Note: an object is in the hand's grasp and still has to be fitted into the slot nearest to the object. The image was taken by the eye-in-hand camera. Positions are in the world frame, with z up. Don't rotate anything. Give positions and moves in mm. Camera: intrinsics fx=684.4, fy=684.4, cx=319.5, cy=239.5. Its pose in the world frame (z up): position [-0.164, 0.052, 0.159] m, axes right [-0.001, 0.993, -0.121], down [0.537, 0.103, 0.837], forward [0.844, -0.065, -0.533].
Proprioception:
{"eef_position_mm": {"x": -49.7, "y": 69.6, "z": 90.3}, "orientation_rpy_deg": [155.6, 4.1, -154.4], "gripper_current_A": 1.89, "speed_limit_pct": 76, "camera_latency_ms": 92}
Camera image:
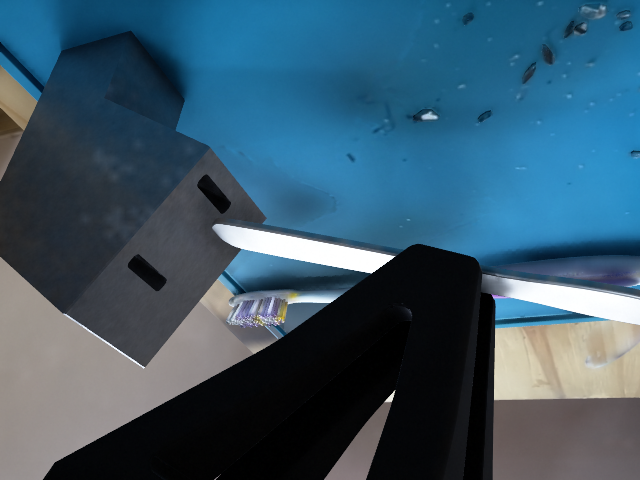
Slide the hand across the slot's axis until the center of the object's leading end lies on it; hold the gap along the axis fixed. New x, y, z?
{"x": -55.6, "y": 71.0, "z": 84.8}
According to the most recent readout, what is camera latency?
92 ms
